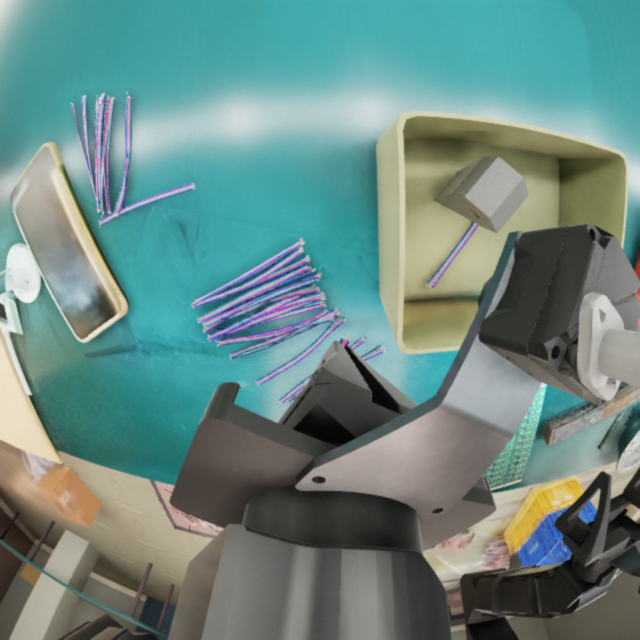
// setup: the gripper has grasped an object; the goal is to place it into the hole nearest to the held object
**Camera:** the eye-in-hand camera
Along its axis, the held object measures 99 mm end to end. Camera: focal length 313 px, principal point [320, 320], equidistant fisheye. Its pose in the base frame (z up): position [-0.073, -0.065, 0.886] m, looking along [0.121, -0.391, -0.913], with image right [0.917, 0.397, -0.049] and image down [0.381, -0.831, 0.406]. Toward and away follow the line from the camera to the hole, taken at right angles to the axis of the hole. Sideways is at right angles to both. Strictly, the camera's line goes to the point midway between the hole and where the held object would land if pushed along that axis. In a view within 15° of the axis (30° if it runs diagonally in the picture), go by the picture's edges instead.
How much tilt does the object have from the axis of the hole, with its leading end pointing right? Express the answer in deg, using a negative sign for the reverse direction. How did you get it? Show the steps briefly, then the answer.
Leading end at [347, 336]
10 mm back along its center line: [338, 351]
If it were straight, that would be at [336, 349]
The difference has a component of 3.2 px right
At about 1.79 px/mm, that's 3.2 / 1.79 = 1.8 mm
Its tail end leans asin(1.8 / 10) = 10° that way, so its leading end points left
So: -10
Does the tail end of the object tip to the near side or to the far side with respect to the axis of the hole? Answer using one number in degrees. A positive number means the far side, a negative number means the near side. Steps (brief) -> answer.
If it were straight, the object would be seen about 109° from end-on
It's seen about 102° from end-on
Its tail end leans 109 - 102 = 7° to the near side, so its leading end points to the far side
So: -7
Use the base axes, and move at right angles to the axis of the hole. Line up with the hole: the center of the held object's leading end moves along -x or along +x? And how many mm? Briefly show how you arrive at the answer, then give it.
Move right ≈ 6.7 mm, along [0.91, -0.23, 0.35]
Move to the far side ≈ 0.9 mm, along [0.34, -0.09, -0.94]
x: 6.7 × 0.91 + 0.9 × 0.34 = 6.4 mm
So: +x, 6.4 mm
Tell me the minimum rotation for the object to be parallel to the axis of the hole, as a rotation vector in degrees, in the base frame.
[10, -2, -7]
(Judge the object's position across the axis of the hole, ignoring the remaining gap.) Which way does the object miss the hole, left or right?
left
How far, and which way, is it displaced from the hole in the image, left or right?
6.7 mm left
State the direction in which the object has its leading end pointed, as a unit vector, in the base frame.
[0.12, 0.98, -0.18]
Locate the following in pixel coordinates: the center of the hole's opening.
[474, 213]
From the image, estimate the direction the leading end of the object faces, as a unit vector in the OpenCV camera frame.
[0.50, -0.84, -0.21]
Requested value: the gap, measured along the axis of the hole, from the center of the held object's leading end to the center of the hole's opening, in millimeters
94.6 mm
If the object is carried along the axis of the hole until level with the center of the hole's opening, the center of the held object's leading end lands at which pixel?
[464, 204]
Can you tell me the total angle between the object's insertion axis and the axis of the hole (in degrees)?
13°
